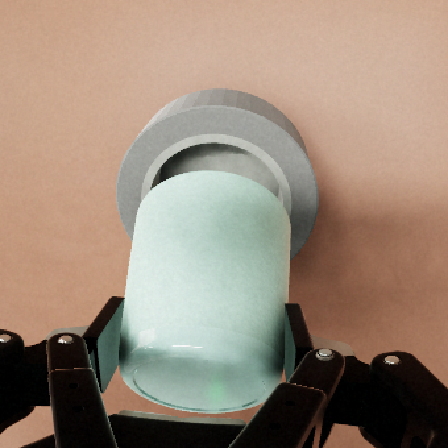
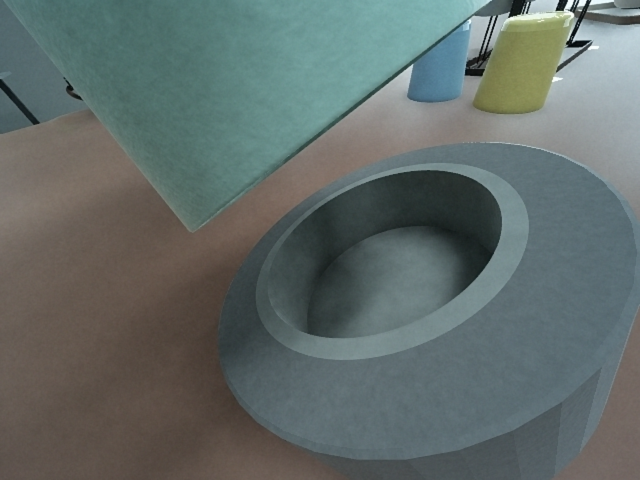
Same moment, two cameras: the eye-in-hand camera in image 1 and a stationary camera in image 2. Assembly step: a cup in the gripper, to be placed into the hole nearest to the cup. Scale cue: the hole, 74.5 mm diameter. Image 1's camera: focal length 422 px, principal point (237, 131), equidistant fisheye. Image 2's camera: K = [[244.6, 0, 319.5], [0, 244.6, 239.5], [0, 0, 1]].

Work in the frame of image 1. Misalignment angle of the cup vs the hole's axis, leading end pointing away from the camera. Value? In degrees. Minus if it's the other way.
-13
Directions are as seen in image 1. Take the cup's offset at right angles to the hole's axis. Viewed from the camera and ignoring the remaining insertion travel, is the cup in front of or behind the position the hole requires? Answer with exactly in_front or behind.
in_front
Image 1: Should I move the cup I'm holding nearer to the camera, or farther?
I should move it farther.
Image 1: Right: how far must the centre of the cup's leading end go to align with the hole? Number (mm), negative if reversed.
-0.9
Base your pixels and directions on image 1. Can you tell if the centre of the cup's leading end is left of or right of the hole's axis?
Right
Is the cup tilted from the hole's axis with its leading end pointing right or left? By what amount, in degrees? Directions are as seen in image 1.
Left, 3 degrees
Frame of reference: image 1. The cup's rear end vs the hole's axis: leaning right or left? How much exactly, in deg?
Right, 3 degrees
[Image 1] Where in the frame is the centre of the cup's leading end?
(212, 232)
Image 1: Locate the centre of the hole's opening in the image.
(215, 206)
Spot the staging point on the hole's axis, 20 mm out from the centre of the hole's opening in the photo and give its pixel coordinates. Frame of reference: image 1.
(212, 224)
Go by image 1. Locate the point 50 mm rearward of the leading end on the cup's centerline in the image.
(204, 319)
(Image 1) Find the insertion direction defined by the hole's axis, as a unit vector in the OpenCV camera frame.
[0.03, -0.30, 0.95]
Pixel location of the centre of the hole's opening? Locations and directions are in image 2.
(362, 233)
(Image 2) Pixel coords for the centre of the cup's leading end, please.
(318, 136)
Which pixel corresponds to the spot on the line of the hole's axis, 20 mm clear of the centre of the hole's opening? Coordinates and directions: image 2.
(337, 181)
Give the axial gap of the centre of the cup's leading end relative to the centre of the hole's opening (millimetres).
34.3 mm
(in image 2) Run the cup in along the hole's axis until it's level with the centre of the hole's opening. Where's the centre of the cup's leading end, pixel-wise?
(368, 238)
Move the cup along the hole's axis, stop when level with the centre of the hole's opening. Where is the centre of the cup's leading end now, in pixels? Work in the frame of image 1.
(218, 200)
